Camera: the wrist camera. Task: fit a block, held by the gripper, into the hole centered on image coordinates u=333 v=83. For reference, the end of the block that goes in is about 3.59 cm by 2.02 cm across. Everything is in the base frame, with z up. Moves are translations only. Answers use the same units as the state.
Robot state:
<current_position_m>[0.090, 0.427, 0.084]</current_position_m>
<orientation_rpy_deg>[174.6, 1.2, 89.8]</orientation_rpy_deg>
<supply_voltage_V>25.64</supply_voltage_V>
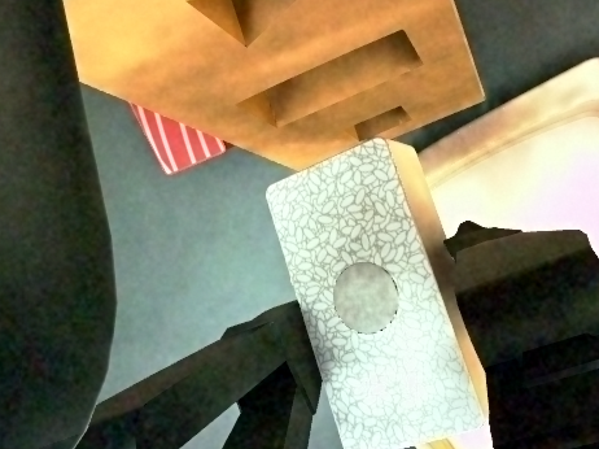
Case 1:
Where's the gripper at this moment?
[0.090, 0.427, 0.084]
